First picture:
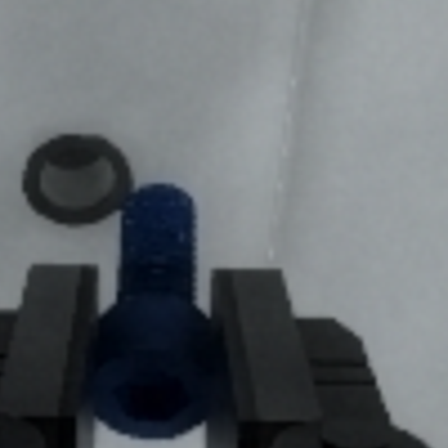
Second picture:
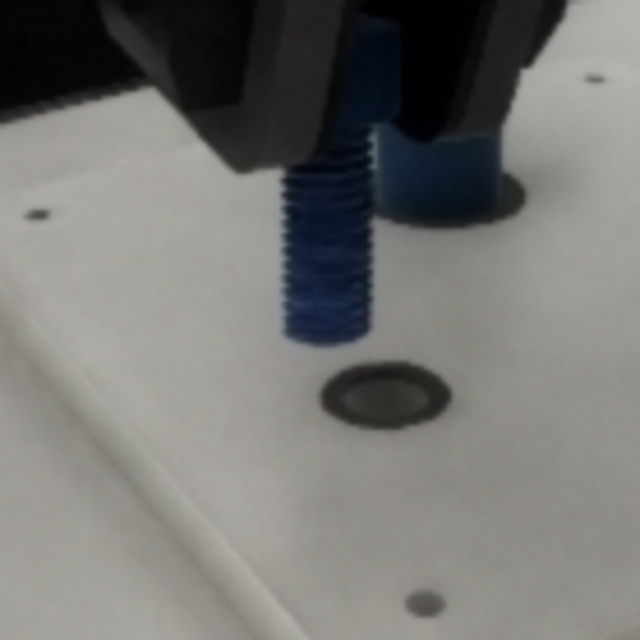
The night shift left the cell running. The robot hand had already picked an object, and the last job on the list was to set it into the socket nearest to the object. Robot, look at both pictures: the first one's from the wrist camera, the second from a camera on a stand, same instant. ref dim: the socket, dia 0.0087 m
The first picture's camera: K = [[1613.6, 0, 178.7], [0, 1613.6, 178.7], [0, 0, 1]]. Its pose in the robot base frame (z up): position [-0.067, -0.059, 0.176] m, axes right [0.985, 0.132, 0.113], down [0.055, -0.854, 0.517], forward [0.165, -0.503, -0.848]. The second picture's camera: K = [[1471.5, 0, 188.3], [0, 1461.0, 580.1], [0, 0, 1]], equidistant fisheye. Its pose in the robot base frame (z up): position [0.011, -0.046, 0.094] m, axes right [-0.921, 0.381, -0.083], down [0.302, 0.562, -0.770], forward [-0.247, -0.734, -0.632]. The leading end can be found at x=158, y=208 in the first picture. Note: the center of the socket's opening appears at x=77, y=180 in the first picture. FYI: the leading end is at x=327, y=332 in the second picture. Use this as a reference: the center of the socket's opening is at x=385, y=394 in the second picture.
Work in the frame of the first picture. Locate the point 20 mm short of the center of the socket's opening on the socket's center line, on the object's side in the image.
x=88, y=278

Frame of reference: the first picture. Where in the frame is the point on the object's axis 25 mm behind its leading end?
x=152, y=370

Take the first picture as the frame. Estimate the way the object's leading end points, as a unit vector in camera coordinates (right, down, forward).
[0.02, -0.62, 0.78]

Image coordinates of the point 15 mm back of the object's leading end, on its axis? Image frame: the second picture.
x=327, y=173

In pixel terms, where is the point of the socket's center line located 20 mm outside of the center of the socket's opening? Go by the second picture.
x=382, y=213

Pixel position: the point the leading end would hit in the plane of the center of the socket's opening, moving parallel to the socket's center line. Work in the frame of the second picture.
x=331, y=434

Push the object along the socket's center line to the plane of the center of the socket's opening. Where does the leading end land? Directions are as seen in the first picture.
x=148, y=157

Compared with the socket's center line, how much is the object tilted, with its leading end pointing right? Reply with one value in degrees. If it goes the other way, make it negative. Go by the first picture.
8

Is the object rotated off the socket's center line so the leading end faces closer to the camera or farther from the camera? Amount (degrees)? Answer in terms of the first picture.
closer, 6°

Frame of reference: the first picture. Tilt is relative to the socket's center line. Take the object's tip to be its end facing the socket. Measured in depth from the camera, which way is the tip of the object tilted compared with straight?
Toward the camera

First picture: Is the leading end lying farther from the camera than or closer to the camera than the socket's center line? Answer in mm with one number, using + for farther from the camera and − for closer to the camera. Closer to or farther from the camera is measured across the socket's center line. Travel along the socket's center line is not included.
-1.7

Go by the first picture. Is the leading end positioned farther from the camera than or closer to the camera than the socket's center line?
closer
